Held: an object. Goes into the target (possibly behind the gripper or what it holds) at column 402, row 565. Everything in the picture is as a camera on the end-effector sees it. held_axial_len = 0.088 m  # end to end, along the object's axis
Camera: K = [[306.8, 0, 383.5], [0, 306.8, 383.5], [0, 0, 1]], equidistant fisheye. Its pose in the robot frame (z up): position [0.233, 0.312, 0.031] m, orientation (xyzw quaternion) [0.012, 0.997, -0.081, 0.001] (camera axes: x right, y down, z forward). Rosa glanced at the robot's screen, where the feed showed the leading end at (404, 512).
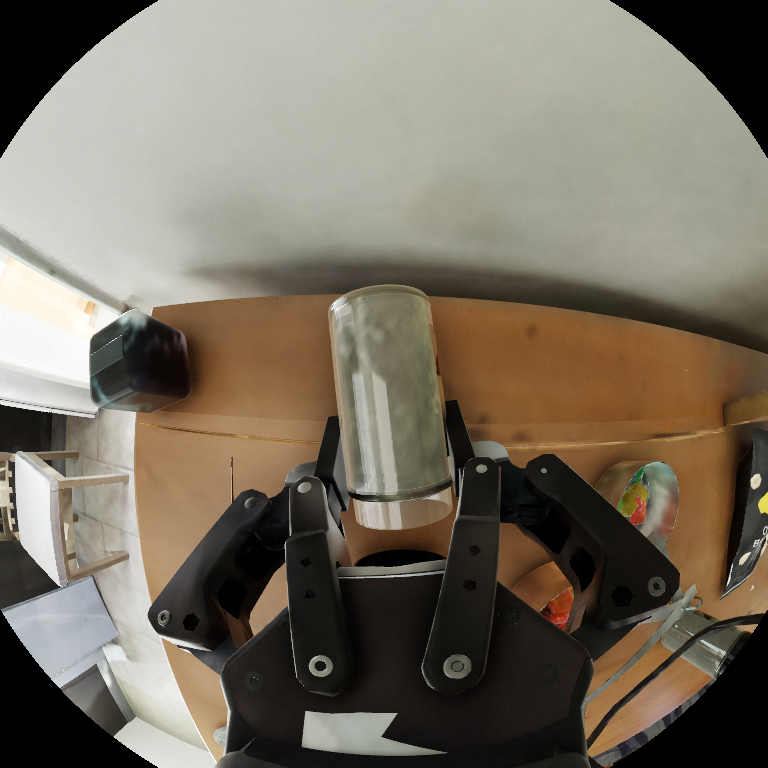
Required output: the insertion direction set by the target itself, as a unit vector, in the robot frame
[0.00, 1.00, 0.01]
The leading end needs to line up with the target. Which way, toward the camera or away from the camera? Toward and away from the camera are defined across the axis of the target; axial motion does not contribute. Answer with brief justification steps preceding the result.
Leading end at (404, 512), target at (402, 565)
Gap along the axis ≈ 27.8 mm
Pushed straight in, it lands at (404, 571)
Its miss has a component of 6.1 px toward the camera
Scale that way ≈ 0.91 px/mm
Offset = 6.1 / 0.91 = 6.7 mm
Answer: Away
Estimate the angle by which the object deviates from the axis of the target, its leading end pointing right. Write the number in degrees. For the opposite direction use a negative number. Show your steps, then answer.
Leading end at (404, 512)
50 mm back along its center line: (389, 392)
If it were straight, that would be at (401, 392)
The difference has a component of 11.6 px left
At about 2.44 px/mm, that's 11.6 / 2.44 = 4.8 mm
Its back end leans asin(4.8 / 50) = 6° that way, so its leading end points right
Answer: 6
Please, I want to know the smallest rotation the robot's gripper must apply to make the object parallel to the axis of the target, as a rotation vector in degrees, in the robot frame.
[3, 0, -6]
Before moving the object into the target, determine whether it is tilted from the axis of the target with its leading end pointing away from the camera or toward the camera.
Away
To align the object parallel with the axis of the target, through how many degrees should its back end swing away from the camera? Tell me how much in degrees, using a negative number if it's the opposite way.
3
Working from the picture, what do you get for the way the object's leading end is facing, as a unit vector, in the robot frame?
[-0.10, 0.99, -0.05]
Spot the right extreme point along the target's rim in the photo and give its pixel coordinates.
(449, 563)
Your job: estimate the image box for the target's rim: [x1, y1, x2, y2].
[355, 549, 449, 586]
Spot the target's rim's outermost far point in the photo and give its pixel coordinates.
(402, 549)
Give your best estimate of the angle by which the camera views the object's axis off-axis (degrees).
72°
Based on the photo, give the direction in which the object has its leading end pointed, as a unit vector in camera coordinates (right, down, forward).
[0.12, 0.99, -0.11]
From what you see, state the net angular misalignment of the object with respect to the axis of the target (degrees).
6°
